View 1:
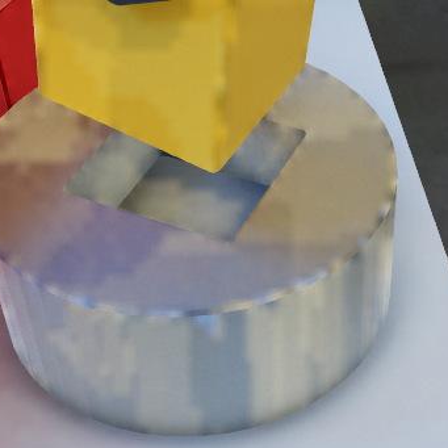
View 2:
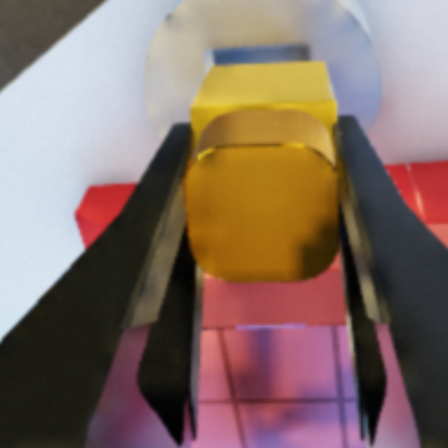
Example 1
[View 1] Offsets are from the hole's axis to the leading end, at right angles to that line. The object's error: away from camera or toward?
Toward the camera.

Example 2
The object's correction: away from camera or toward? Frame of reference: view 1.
Away from the camera.

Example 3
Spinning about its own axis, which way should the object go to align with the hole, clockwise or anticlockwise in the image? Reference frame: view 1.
It should go anticlockwise.

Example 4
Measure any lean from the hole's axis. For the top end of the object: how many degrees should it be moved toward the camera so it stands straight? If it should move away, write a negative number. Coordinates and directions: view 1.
-6.3°

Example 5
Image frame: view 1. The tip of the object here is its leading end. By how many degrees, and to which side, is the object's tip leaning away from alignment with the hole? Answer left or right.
6.7 degrees, left
